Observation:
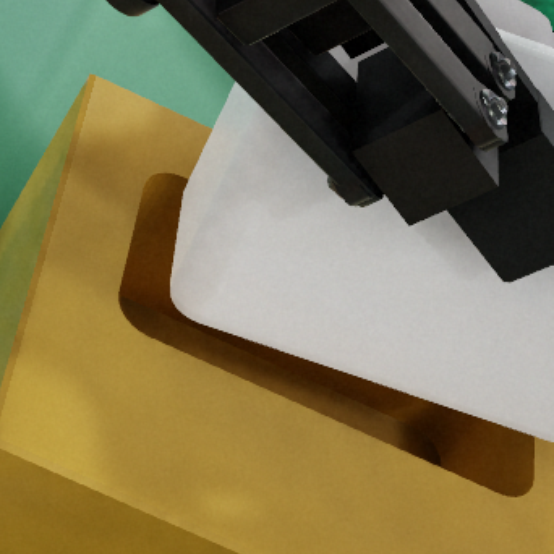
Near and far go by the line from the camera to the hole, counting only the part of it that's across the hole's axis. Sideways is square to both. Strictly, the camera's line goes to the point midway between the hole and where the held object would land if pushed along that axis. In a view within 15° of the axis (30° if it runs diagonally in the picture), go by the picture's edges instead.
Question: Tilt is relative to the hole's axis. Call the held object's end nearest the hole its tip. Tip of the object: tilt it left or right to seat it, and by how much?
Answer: Left by 7°
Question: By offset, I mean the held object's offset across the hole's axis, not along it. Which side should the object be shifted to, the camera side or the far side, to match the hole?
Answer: The camera side, 2 mm.
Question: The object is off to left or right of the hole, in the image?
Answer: Right
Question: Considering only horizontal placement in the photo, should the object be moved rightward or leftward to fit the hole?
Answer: It should be moved leftward.
